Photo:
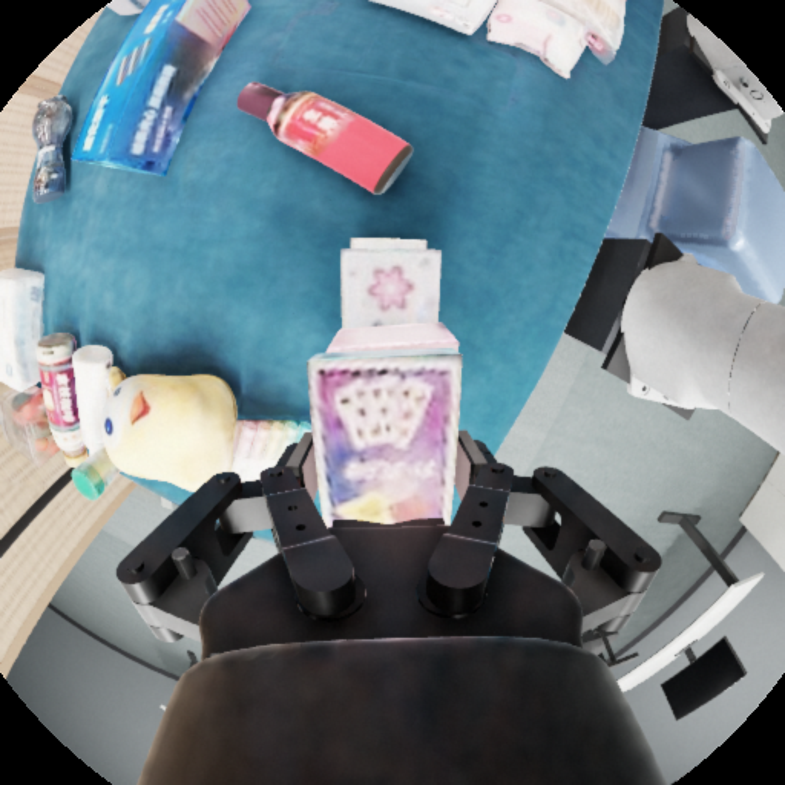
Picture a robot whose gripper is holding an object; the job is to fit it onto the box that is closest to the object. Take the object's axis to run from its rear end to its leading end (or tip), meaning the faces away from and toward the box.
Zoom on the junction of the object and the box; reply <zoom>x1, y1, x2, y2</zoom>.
<zoom>280, 250, 610, 580</zoom>
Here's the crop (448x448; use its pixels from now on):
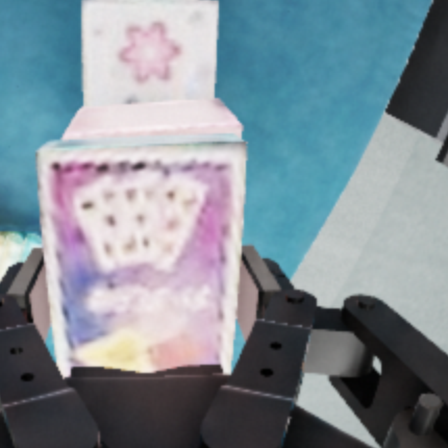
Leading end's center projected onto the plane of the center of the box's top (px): (141, 243)

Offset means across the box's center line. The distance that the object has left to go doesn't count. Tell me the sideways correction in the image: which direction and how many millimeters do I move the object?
Right, 2 mm

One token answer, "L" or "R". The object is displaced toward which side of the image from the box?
L

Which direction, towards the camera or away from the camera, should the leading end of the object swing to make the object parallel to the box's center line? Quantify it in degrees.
Towards, 7.6°
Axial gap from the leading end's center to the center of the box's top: 18 mm
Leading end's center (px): (142, 267)
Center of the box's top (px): (147, 249)
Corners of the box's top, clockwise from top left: (51, 126), (243, 125), (223, 343), (72, 345)
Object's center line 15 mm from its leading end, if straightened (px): (142, 292)
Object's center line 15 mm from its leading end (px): (142, 286)
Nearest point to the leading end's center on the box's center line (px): (148, 274)
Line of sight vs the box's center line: 30.1°
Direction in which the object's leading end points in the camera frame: [-0.03, -0.26, 0.96]

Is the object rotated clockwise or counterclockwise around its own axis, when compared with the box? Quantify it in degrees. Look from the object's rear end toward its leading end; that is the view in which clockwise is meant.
Counterclockwise, 0.2°
